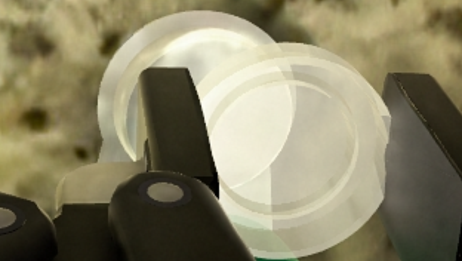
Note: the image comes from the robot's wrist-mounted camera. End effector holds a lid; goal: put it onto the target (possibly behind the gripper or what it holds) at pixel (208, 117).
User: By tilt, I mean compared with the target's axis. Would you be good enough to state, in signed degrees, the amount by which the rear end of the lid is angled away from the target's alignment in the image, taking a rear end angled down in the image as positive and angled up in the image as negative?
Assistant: +9°
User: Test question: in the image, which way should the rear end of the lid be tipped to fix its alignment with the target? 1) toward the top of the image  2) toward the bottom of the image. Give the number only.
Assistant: 1
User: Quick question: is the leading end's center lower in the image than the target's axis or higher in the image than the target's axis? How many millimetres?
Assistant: 2.1 mm lower
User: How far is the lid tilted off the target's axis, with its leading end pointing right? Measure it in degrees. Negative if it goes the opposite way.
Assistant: 5
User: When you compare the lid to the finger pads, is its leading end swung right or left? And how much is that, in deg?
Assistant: 1 degree left
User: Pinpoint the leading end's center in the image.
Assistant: (278, 139)
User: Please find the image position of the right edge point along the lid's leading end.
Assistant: (382, 140)
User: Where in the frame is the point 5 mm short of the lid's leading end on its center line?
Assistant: (284, 154)
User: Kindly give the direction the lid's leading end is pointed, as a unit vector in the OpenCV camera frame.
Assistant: [-0.03, -0.33, 0.94]
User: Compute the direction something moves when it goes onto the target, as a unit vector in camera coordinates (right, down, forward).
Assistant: [-0.12, -0.18, 0.98]
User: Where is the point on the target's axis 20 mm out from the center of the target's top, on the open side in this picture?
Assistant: (241, 156)
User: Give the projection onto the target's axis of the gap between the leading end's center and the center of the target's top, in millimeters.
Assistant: 6.1
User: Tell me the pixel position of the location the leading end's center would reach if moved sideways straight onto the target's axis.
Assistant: (217, 128)
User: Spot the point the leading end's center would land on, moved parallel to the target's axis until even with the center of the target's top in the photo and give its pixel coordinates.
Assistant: (266, 128)
